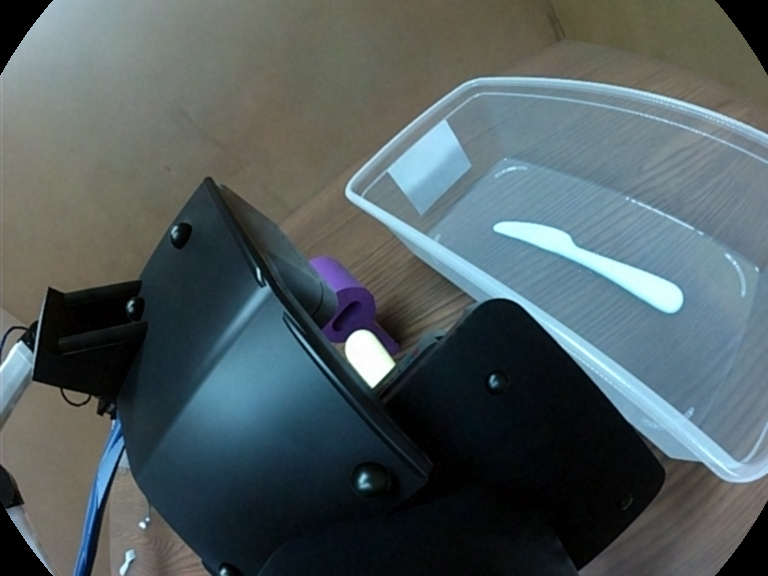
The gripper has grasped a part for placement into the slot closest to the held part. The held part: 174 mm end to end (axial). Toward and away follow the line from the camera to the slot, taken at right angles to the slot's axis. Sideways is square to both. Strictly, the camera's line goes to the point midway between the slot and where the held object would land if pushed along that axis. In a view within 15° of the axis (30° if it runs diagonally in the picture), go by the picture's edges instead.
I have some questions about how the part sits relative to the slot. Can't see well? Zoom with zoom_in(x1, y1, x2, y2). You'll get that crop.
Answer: zoom_in(280, 270, 400, 390)
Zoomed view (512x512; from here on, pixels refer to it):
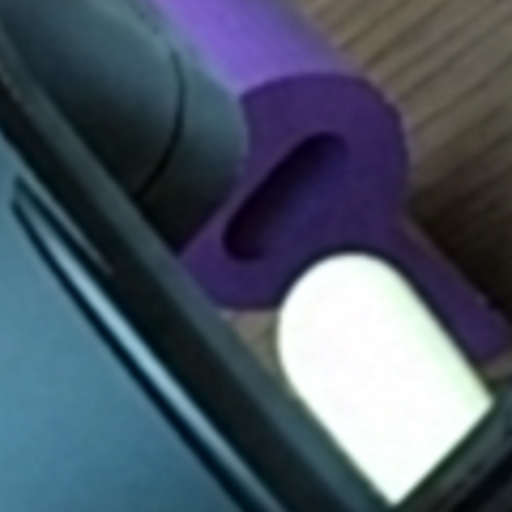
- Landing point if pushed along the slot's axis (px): (266, 226)
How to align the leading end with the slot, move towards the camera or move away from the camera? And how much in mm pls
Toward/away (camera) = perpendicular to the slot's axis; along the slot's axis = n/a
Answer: 2.1 mm towards
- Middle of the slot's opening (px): (286, 198)
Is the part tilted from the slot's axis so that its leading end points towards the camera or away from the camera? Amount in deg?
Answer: 1.2° towards
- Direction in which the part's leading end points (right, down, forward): [-0.52, -0.45, 0.73]
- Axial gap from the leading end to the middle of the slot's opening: 16.5 mm
